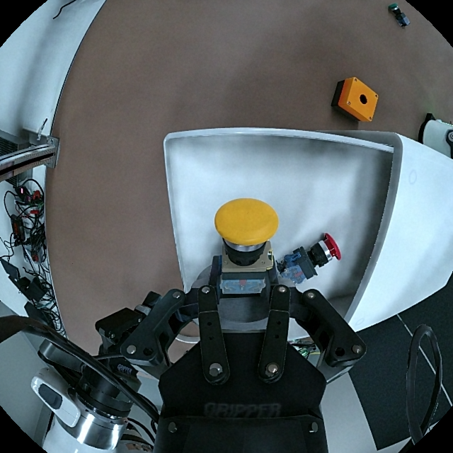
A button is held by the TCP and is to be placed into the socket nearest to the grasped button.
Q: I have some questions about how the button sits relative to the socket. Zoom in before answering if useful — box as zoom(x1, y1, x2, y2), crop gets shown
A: zoom(180, 150, 370, 340)
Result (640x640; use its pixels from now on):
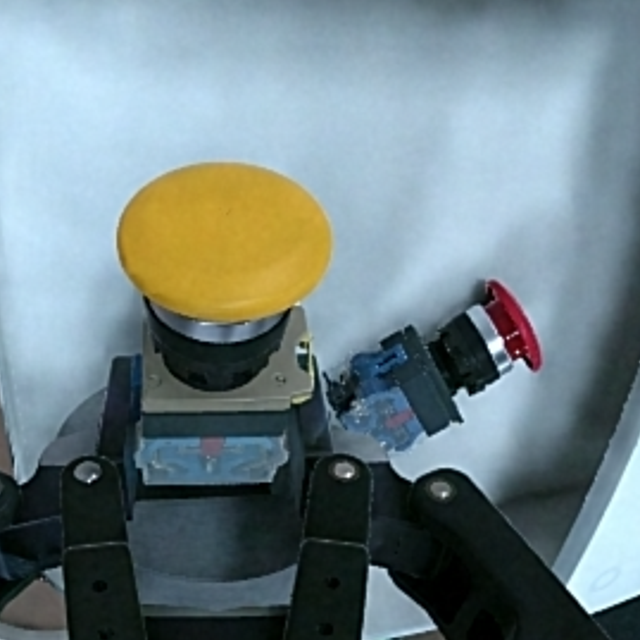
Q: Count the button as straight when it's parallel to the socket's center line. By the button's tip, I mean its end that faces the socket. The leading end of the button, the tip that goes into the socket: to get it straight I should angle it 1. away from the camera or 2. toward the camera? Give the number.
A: 2
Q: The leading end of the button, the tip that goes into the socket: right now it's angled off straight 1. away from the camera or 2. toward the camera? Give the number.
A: 1
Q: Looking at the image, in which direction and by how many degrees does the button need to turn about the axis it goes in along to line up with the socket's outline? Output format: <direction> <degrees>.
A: counterclockwise 3.7
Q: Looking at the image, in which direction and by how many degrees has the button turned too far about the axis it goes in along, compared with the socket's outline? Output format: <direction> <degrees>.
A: clockwise 3.7
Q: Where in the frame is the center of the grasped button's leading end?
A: (206, 441)
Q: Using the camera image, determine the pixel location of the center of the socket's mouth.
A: (206, 454)
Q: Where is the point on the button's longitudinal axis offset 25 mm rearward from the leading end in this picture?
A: (210, 389)
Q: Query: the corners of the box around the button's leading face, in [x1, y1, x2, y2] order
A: [144, 395, 270, 489]
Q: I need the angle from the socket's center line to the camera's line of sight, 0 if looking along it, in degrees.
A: 46.4°
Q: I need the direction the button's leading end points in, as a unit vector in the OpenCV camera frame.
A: [0.02, 0.71, 0.71]
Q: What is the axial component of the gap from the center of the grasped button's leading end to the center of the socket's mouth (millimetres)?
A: 5 mm
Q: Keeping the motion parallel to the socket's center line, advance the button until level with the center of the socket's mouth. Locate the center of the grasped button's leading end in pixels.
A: (205, 453)
